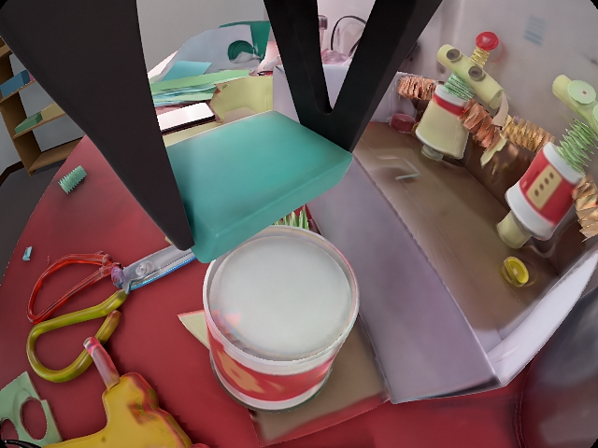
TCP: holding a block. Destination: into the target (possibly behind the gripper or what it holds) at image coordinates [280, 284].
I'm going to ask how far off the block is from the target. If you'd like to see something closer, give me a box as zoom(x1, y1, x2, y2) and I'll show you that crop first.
zoom(130, 98, 480, 448)
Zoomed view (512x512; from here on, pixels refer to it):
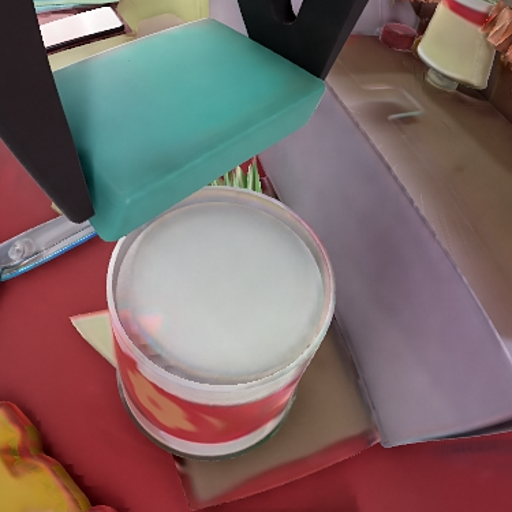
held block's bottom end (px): (160, 117)
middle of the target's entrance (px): (219, 273)
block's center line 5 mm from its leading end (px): (158, 96)
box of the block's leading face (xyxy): [23, 46, 314, 250]
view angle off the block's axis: 52°
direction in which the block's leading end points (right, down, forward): [-0.08, 0.66, 0.74]
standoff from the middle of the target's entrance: 29.9 mm
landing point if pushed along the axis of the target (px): (172, 212)
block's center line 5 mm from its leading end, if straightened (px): (158, 96)
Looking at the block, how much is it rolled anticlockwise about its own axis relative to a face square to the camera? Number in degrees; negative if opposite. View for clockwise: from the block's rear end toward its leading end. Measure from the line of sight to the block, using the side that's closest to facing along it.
30
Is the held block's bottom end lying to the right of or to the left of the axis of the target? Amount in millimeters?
left, 9.7 mm
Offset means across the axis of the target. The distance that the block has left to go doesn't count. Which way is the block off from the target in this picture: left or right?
left
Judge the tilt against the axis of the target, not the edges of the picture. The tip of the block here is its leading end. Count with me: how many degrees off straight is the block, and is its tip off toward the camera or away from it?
2 degrees, away from the camera.
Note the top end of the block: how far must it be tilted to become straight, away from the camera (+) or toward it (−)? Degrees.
2°
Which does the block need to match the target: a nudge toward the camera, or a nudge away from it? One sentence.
It needs a nudge toward the camera.
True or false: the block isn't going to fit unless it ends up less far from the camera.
True
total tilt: 2°
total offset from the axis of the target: 21.2 mm
